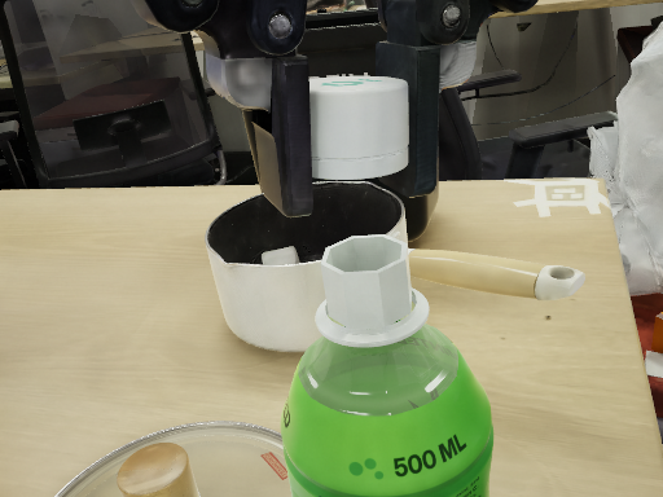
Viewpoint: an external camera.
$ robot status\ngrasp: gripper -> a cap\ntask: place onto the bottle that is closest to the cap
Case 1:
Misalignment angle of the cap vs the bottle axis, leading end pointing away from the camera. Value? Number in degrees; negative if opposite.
-5.2
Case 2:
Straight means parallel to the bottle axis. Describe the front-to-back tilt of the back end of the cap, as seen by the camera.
Leaning away from the camera
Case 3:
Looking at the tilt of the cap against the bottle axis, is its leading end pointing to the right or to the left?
left
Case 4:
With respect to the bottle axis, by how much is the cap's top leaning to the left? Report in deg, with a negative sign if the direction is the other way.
-5.5
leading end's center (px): (349, 165)
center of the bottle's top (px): (363, 253)
